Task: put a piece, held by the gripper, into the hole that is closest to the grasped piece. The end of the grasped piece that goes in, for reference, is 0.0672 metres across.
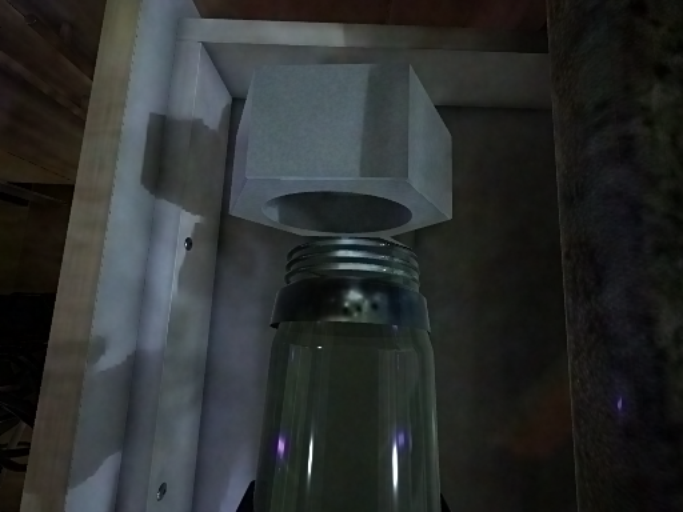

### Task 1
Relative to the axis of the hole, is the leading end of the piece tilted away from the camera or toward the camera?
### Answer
away

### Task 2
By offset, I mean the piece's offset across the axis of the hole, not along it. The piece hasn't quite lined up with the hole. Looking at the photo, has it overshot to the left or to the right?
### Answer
It has overshot to the right.

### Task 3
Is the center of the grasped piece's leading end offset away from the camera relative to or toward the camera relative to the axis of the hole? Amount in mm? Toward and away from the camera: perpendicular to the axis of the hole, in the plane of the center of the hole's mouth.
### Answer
Can't tell exactly from this view: somewhere between 1 mm toward and 9 mm away. A closer look or another angle would help.

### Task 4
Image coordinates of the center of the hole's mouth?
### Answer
(337, 217)

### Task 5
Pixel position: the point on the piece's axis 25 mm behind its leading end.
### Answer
(350, 314)

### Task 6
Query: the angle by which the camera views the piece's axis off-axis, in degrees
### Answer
72°

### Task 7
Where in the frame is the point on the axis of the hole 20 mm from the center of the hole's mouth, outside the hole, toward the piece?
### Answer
(335, 259)

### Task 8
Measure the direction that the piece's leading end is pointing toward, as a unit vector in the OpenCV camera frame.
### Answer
[0.05, -0.95, 0.32]

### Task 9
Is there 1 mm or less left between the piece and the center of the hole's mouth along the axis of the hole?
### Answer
no

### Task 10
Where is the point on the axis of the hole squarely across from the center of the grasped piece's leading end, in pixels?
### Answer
(335, 259)

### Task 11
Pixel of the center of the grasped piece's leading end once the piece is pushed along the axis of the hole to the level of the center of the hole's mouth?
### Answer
(353, 221)

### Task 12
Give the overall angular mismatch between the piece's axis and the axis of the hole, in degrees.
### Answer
11°
